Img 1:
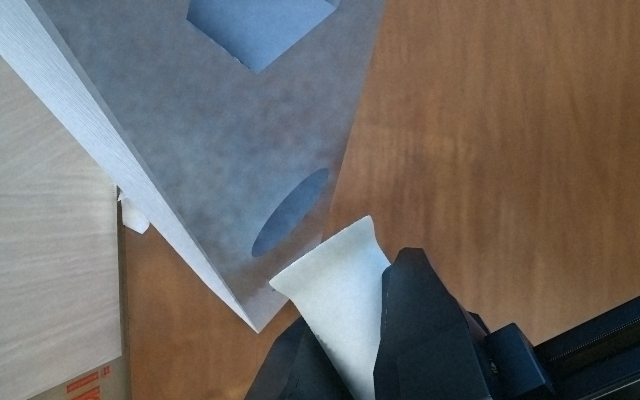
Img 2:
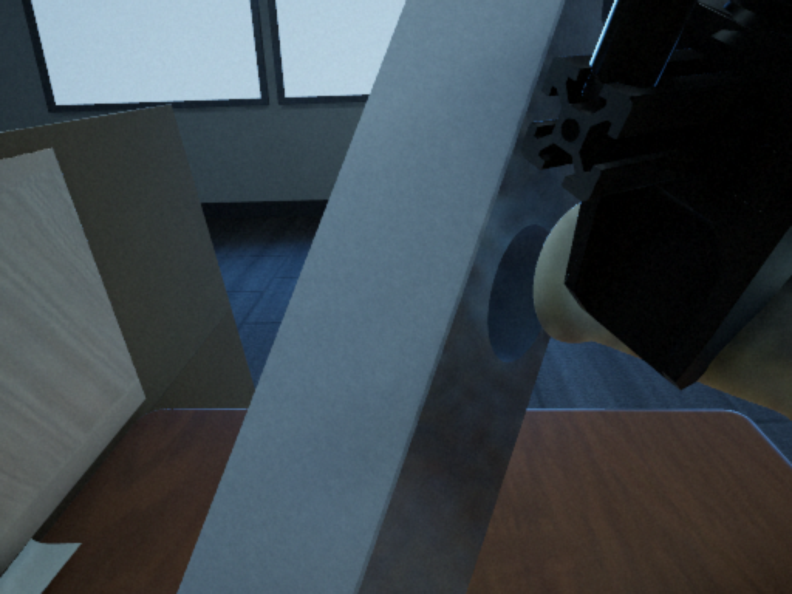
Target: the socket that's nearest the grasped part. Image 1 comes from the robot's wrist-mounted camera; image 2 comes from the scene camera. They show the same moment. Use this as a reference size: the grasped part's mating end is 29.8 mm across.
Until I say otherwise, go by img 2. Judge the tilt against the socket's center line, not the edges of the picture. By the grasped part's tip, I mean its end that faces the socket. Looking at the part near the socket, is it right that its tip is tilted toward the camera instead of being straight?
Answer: No

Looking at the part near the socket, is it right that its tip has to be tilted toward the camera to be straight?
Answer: Yes

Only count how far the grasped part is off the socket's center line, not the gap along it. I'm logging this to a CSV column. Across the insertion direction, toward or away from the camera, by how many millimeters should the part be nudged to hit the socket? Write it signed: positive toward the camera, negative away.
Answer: -3

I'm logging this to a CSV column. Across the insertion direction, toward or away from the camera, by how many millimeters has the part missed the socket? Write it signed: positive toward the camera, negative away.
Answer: 3

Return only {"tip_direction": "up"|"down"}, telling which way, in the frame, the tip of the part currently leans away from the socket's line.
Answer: {"tip_direction": "up"}

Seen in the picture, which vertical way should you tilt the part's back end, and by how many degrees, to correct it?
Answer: Up, 4°

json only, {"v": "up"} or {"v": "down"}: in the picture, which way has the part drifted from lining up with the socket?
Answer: {"v": "up"}

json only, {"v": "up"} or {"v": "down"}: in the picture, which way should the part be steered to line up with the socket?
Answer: {"v": "down"}
